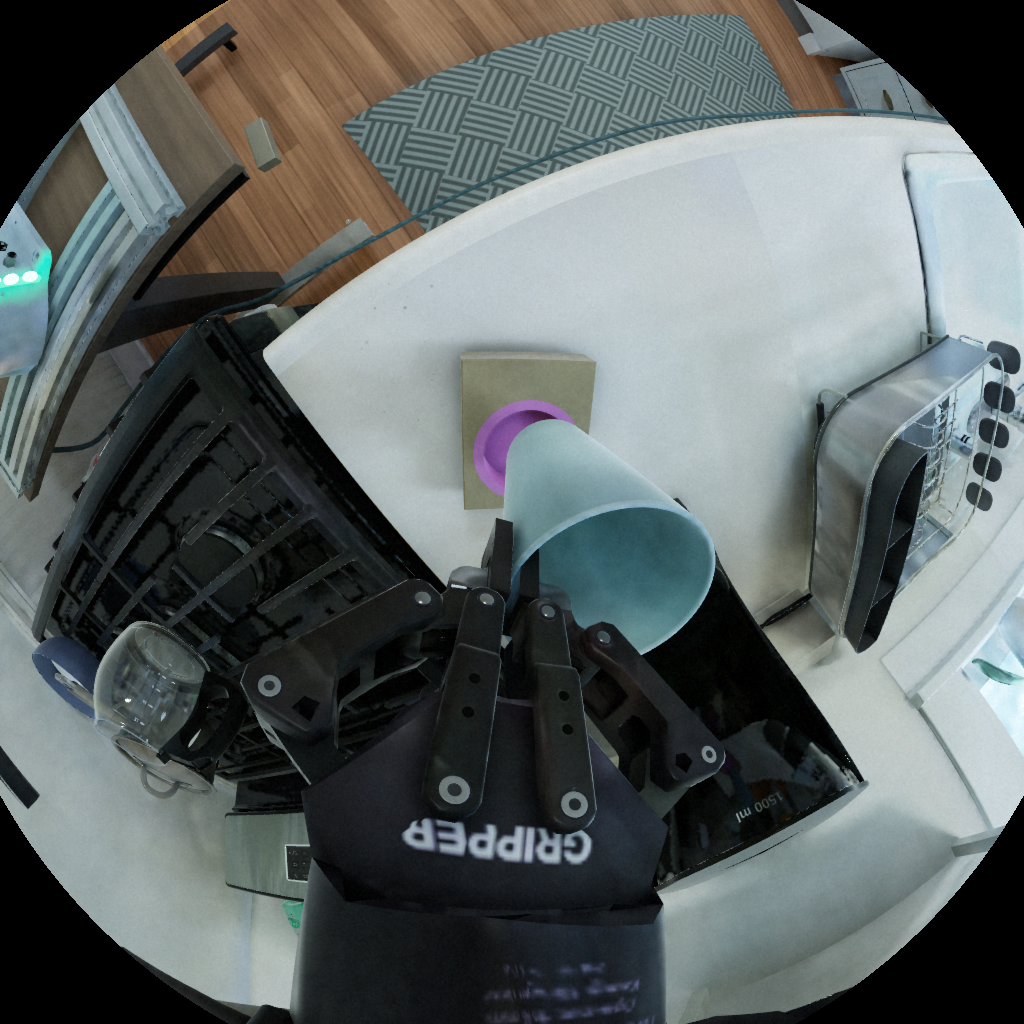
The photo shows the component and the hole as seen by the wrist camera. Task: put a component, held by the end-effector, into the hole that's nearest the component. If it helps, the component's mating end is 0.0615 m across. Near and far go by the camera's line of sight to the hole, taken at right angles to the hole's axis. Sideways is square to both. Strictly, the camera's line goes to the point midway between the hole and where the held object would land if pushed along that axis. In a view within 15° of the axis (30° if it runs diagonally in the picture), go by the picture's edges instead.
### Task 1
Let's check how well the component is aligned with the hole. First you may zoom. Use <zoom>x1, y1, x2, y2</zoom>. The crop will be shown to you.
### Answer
<zoom>420, 280, 750, 610</zoom>
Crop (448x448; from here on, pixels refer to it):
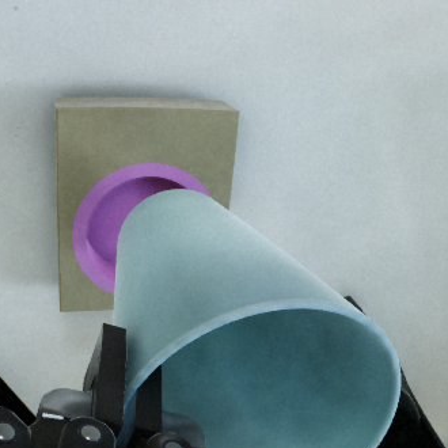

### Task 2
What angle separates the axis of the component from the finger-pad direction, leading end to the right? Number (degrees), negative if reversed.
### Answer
-7.5
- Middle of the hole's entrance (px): (147, 234)
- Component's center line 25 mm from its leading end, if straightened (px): (187, 266)

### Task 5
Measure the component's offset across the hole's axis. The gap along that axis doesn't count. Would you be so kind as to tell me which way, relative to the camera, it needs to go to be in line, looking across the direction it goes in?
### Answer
Away from the camera

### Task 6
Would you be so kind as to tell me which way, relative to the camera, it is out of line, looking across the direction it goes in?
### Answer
Toward the camera
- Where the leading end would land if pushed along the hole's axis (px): (159, 212)
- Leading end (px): (174, 242)
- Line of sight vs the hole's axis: 25.5 degrees
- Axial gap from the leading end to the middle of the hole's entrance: 39.9 mm

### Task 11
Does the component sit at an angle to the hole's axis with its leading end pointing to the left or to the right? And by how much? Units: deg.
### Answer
Right, 0.8 degrees

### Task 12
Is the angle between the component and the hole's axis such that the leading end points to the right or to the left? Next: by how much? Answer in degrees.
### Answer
Right, 0.8 degrees
